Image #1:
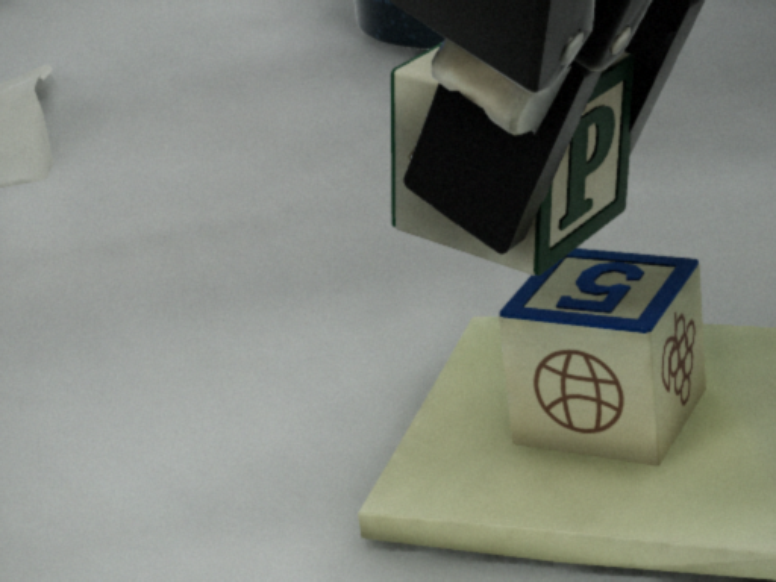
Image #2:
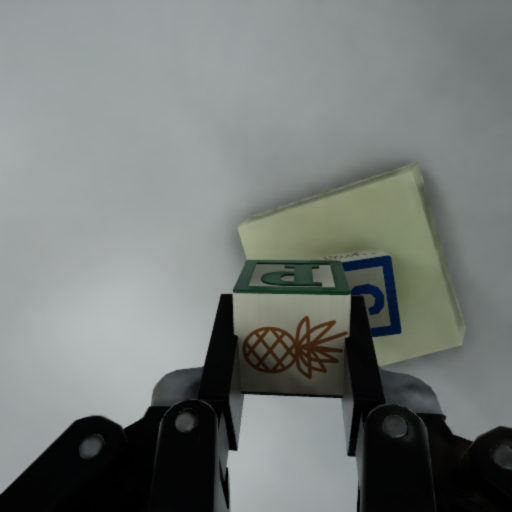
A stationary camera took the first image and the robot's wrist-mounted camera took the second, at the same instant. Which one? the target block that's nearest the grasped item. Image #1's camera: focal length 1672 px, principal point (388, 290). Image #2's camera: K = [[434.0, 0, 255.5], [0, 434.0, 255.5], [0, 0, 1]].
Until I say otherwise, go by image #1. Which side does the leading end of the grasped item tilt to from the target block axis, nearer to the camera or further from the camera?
further
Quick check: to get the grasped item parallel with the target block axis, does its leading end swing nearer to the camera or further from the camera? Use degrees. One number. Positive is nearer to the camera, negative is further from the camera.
3.9
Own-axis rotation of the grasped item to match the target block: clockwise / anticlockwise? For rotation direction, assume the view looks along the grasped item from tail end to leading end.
anticlockwise
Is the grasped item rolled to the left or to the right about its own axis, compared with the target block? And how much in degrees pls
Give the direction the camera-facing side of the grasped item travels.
left, 9.9°
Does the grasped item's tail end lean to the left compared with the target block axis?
no
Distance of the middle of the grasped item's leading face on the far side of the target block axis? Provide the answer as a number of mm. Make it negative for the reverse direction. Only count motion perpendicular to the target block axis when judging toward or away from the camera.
-16.9
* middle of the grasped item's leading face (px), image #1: (509, 219)
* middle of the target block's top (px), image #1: (600, 285)
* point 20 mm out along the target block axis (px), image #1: (592, 187)
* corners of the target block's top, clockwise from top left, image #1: (554, 245), (700, 258), (650, 329), (496, 313)
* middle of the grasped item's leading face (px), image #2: (292, 304)
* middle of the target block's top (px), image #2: (355, 300)
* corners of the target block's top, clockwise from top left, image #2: (309, 267), (391, 254), (402, 333), (322, 344)
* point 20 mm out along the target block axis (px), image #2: (362, 313)
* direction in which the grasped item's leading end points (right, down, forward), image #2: [0.10, -0.25, 0.96]
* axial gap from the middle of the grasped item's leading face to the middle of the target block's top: 22.6 mm
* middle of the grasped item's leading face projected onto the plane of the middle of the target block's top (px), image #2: (294, 290)
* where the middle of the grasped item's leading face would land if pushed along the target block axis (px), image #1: (521, 334)
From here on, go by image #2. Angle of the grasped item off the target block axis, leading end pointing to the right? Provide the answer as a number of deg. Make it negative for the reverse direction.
-0.7
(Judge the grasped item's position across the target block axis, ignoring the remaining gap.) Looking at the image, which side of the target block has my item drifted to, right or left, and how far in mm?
Left, 22.4 mm
